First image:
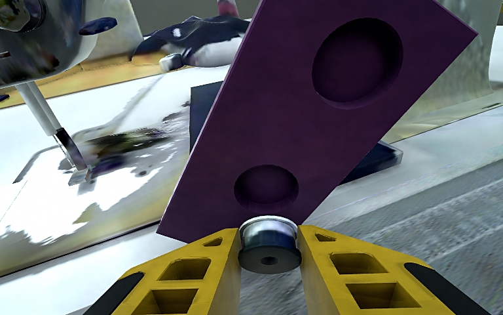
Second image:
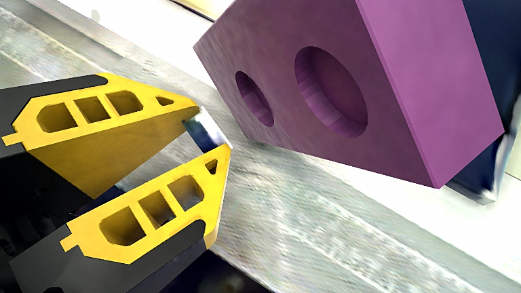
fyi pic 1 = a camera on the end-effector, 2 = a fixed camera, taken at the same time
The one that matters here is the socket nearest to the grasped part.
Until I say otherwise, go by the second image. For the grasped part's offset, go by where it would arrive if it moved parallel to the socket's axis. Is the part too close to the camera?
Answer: No.
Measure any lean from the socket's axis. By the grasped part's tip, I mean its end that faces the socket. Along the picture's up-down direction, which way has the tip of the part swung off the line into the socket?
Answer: Upward
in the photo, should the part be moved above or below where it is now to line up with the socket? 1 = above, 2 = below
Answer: 1
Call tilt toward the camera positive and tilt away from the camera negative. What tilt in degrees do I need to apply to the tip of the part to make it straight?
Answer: -9°
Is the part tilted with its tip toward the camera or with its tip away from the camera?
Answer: It's tilted 9° with its tip toward the camera.
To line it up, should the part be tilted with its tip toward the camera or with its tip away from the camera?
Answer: Tilt it 9° with its tip away from the camera.
